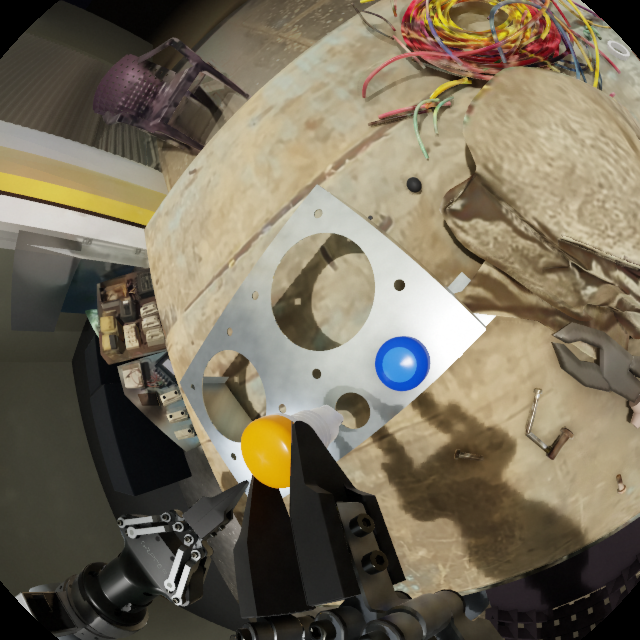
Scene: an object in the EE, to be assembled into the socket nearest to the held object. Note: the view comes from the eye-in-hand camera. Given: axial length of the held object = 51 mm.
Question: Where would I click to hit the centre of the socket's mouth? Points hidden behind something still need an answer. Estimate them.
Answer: (352, 410)

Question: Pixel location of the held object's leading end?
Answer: (330, 420)

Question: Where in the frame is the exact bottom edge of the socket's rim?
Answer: (351, 428)

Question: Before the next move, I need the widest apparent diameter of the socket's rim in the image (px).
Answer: 38

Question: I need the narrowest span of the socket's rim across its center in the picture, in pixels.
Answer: 34

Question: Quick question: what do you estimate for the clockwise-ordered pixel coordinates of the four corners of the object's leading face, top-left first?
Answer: (327, 402), (346, 416), (332, 437), (315, 423)

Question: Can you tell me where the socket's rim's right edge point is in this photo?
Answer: (370, 412)

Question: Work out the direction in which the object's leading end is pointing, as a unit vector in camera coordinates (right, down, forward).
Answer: [0.48, 0.03, 0.88]

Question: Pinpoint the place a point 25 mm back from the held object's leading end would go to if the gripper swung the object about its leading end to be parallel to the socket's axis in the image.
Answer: (302, 435)

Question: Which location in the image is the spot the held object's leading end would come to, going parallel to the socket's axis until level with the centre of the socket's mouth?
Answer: (350, 408)

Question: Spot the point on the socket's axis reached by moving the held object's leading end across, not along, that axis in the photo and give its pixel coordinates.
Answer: (331, 423)

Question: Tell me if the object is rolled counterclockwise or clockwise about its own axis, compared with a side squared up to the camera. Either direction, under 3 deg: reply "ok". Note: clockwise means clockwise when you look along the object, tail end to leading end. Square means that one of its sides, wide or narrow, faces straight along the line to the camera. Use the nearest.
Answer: counterclockwise

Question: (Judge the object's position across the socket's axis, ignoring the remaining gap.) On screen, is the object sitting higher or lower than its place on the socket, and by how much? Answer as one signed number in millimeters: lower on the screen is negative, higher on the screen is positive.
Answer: +1.2 mm

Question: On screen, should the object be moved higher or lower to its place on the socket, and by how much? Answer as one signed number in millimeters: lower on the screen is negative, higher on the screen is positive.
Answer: -1.2 mm

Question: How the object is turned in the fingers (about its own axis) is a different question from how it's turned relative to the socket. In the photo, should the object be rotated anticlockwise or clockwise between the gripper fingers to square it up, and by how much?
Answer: It should be rotated 11° clockwise between the fingers.

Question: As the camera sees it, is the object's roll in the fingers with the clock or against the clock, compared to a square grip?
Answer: against the clock

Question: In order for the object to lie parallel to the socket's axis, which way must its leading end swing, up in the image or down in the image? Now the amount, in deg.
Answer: 1 deg down
